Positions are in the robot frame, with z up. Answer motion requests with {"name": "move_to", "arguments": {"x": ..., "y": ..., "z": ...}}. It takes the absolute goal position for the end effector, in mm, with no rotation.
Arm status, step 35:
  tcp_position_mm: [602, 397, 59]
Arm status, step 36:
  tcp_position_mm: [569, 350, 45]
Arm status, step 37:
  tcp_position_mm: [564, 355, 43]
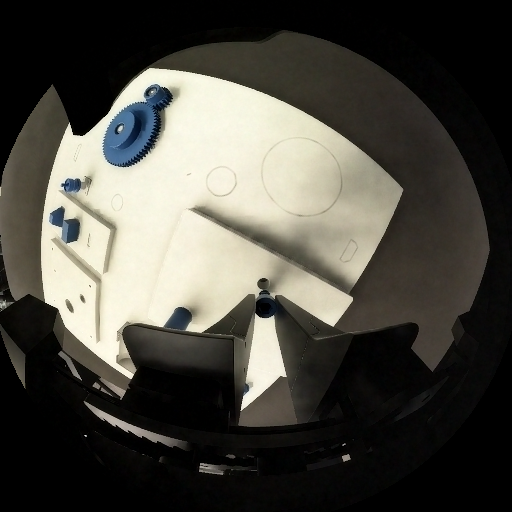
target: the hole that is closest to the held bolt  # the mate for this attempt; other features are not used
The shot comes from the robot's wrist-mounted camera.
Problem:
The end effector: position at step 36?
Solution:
[569, 350, 45]
